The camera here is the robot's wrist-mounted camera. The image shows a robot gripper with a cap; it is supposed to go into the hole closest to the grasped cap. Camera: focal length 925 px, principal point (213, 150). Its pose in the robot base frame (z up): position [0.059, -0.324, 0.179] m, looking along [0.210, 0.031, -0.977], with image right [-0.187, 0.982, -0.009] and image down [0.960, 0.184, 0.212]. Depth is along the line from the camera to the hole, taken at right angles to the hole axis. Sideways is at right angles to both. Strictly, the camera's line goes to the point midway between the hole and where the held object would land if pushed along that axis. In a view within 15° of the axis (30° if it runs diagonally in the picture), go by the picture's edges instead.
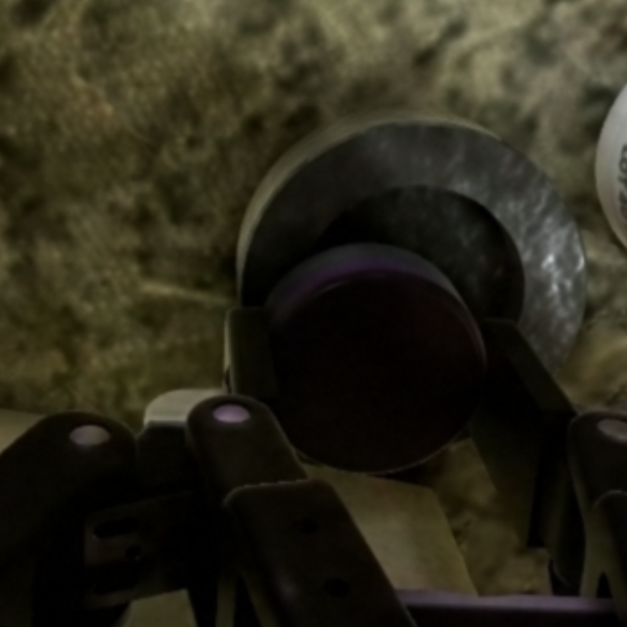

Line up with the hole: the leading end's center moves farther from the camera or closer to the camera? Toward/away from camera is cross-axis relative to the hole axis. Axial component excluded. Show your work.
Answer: Leading end at (360, 341), hole at (412, 293)
Gap along the axis ≈ 1.4 mm
Pushed straight in, it lands at (359, 338)
Its miss has a component of 20.5 px farther from the camera
Scale that way ≈ 5.04 px/mm
Offset = 20.5 / 5.04 = 4.1 mm
Answer: closer

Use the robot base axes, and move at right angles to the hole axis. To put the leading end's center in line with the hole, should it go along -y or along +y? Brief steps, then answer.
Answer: Move right ≈ 12.3 mm, along [-0.58, 0.81, 0.00]
Move farther from the camera ≈ -4.1 mm, along [0.81, 0.58, 0.00]
y: 12.3 × 0.81 + -4.1 × 0.58 = 7.6 mm
Answer: +y

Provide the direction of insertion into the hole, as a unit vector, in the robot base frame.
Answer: [0.00, 0.00, -1.00]

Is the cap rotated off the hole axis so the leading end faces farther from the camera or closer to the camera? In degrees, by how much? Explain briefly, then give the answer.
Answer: If it were straight, the cap would be seen about 25° from end-on
It's seen about 29° from end-on
Its rear end leans 29 - 25 = 4° farther from the camera, so its leading end points closer to the camera
Answer: 4° closer

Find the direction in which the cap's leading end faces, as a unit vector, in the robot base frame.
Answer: [-0.06, -0.04, -1.00]
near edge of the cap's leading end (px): (319, 251)
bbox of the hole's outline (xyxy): [301, 186, 524, 395]
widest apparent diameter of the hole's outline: 225 px
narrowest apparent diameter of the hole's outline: 208 px
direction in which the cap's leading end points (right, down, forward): [-0.02, -0.27, 0.96]
